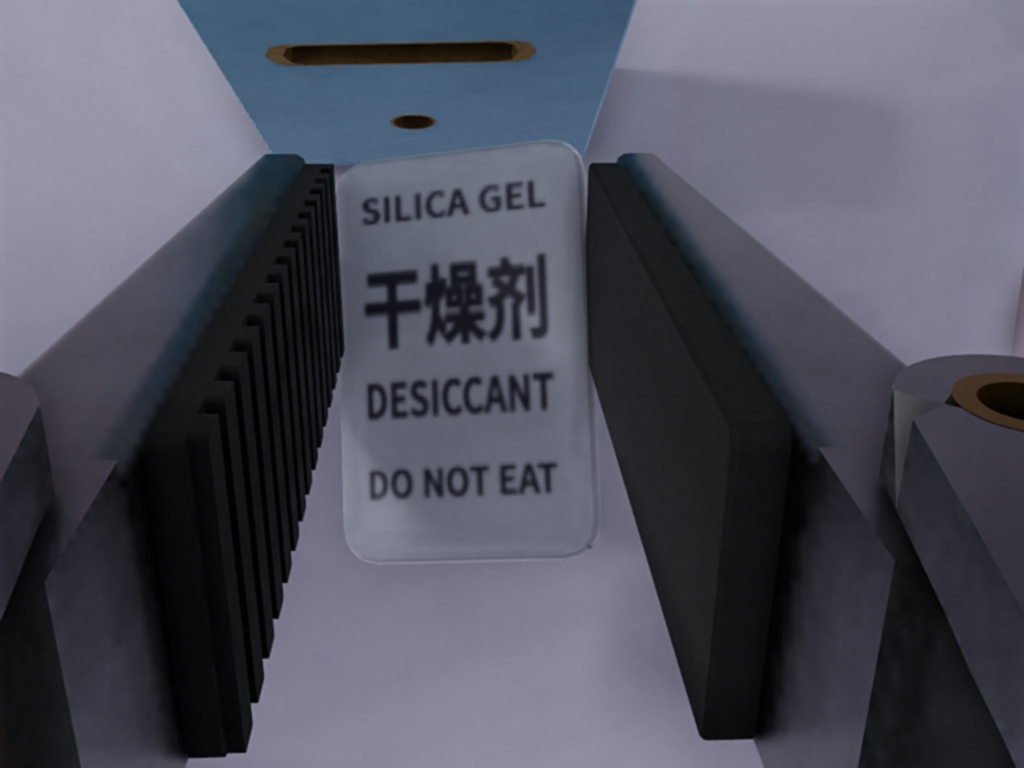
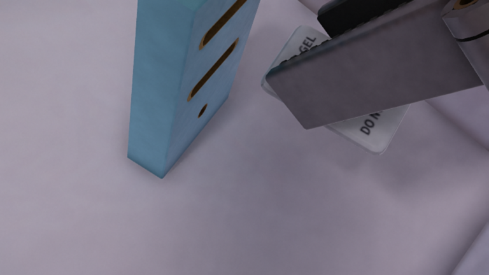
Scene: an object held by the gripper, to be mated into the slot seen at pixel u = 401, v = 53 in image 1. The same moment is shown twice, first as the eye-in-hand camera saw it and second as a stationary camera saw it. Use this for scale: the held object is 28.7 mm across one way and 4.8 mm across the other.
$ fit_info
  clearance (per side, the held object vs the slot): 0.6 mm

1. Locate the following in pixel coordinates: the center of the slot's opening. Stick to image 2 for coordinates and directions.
(214, 68)
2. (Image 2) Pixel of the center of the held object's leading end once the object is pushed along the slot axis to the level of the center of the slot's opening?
(233, 25)
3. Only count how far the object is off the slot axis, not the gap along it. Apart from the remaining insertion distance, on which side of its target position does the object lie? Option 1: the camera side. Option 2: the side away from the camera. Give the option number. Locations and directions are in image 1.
1
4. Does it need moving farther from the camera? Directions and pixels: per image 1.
Yes.
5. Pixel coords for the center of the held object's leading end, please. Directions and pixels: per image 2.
(278, 53)
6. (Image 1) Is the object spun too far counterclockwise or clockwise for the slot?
Counterclockwise
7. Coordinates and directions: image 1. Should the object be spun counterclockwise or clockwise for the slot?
Clockwise
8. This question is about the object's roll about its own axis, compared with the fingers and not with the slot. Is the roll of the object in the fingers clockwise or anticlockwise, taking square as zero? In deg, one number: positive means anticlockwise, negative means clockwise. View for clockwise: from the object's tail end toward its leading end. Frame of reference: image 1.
17
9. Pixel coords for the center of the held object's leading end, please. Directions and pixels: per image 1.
(456, 150)
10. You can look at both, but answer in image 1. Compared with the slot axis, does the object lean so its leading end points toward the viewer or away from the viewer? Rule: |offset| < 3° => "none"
none
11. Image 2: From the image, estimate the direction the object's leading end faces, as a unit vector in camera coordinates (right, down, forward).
[-0.85, -0.52, 0.11]
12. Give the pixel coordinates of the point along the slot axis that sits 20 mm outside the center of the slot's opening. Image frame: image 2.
(262, 98)
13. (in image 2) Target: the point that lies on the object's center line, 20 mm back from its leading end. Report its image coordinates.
(331, 83)
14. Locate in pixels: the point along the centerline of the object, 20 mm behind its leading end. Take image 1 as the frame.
(462, 328)
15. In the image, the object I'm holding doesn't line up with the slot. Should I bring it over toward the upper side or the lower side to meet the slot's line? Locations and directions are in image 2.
lower
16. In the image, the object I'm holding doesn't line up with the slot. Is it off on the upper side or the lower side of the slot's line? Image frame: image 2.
upper
